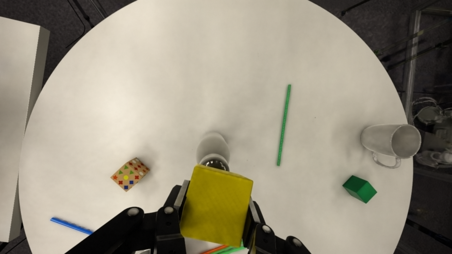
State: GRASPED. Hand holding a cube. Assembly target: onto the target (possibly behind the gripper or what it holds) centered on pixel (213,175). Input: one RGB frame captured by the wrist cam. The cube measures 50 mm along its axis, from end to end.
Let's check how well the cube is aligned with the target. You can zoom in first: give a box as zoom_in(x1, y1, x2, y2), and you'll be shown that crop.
zoom_in(140, 134, 260, 254)
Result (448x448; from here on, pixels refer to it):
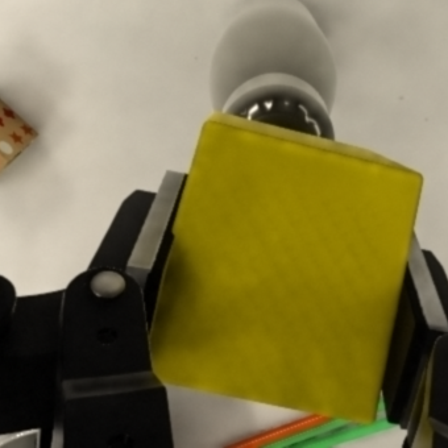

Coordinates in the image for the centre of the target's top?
(275, 153)

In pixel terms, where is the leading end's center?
(271, 215)

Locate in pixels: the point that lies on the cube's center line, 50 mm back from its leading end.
(287, 269)

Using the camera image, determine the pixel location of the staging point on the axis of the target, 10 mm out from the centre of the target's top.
(276, 164)

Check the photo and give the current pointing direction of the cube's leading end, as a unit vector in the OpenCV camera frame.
[-0.15, 0.20, 0.97]

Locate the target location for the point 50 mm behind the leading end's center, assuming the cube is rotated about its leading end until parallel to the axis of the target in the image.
(273, 334)

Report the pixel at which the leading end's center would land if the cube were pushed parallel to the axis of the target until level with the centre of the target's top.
(271, 173)

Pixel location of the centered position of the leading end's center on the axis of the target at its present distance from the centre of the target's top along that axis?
(277, 192)

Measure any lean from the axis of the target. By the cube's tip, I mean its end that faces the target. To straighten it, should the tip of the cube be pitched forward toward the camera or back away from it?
The tip should be pitched forward toward the camera.

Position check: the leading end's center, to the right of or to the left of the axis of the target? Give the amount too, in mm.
left, 2 mm

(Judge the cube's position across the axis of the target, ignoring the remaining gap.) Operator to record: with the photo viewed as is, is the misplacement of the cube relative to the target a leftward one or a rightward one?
Leftward

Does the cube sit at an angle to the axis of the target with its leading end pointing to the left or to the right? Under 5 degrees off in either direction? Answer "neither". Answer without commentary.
neither

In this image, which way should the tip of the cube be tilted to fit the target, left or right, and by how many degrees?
Right, 4 degrees

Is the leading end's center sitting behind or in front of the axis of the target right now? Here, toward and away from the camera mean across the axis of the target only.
behind

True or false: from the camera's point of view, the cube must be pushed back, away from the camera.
False

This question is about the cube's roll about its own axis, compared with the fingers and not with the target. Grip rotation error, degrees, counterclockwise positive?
-2°

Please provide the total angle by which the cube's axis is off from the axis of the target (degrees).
15 degrees
